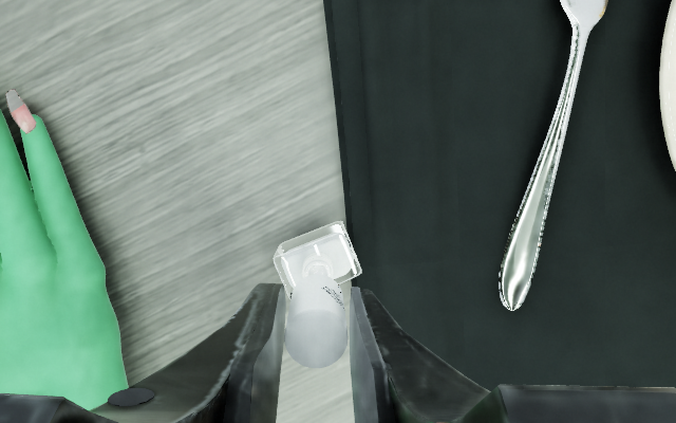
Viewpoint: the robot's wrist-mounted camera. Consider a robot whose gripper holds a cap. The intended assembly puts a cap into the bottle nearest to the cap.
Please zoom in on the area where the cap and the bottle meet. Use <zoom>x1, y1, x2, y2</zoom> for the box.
<zoom>250, 220, 360, 330</zoom>
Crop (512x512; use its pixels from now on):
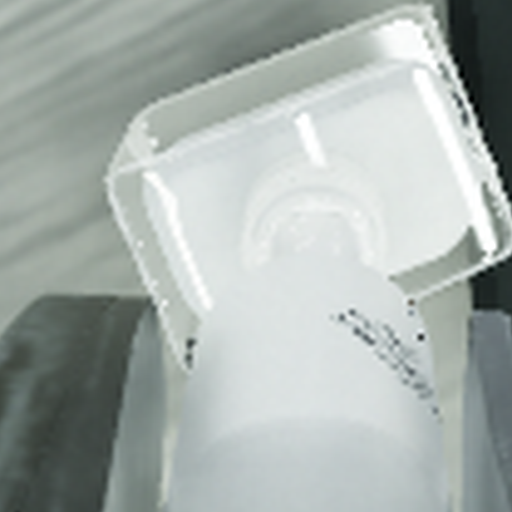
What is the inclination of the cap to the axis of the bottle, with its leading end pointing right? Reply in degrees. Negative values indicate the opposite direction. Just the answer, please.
+0.7
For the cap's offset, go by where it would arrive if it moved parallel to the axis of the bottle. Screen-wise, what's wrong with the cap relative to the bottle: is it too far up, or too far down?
It's too far up on the screen.
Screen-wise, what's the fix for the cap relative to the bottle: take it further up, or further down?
Take it further down on the screen.
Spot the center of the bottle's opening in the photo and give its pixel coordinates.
(315, 254)
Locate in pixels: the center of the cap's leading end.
(315, 252)
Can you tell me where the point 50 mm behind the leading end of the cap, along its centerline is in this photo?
(308, 501)
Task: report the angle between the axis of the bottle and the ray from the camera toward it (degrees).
14.7 degrees
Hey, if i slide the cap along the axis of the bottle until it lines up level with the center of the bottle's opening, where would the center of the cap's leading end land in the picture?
(314, 229)
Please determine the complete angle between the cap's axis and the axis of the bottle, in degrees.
1.6 degrees
